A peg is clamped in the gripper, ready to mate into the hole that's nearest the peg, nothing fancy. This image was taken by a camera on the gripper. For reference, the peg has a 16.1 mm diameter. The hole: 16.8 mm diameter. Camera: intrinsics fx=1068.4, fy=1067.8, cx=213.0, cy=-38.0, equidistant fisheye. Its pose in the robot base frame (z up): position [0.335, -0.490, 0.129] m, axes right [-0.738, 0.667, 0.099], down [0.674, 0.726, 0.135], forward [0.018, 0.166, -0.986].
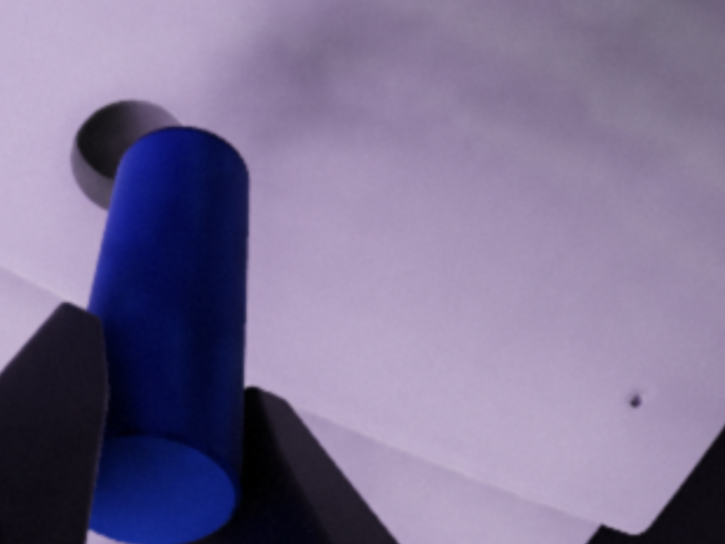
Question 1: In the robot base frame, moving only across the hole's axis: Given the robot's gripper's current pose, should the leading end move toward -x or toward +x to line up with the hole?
+x
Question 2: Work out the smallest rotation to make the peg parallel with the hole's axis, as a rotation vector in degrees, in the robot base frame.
[5, -15, 0]
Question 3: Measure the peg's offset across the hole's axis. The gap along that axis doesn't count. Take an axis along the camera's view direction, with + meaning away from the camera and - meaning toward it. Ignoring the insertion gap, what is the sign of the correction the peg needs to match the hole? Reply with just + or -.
+
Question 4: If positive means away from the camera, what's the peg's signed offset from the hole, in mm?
-2 mm
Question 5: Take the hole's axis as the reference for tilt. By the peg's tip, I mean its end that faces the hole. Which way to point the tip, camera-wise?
Away from the camera.
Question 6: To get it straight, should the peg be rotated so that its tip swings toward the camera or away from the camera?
Away from the camera
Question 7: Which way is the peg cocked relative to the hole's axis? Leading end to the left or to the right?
right
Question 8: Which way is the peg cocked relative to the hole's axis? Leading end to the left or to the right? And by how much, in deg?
10° right
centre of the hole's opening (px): [132, 158]
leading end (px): [183, 180]
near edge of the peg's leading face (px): [172, 123]
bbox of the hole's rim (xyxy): [72, 101, 193, 214]
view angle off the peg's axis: 34°
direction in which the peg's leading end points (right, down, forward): [0.04, -0.37, 0.93]
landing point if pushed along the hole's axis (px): [173, 135]
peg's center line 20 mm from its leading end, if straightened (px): [197, 244]
